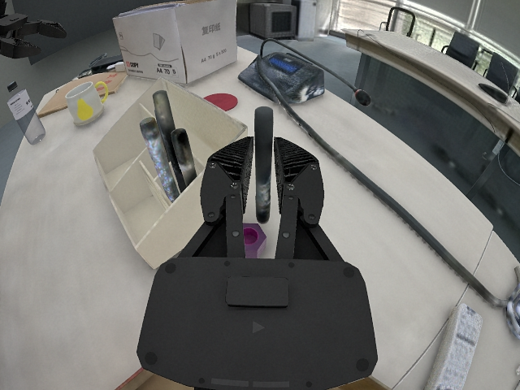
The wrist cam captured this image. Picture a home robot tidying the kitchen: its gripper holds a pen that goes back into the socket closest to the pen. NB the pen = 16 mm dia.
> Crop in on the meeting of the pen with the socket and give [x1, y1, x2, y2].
[230, 160, 330, 260]
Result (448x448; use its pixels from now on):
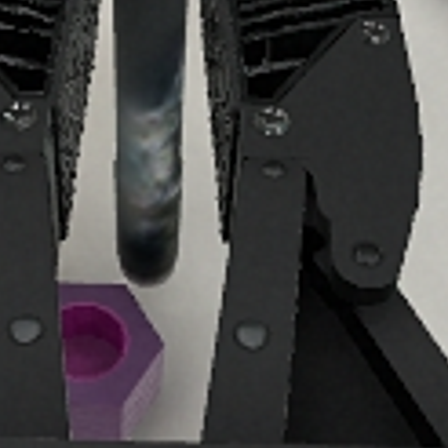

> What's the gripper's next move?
Move the pen 16 mm left and 20 mm toward the camera. Then guide it straight in.
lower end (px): (147, 266)
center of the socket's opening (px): (83, 340)
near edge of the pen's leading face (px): (147, 289)
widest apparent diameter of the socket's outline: 83 px
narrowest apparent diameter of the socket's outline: 72 px
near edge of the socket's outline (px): (82, 377)
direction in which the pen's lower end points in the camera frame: [0.00, 0.64, 0.77]
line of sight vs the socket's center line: 29.8 degrees
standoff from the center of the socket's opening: 5 mm
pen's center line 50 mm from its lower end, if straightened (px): (153, 141)
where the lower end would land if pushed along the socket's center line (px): (147, 276)
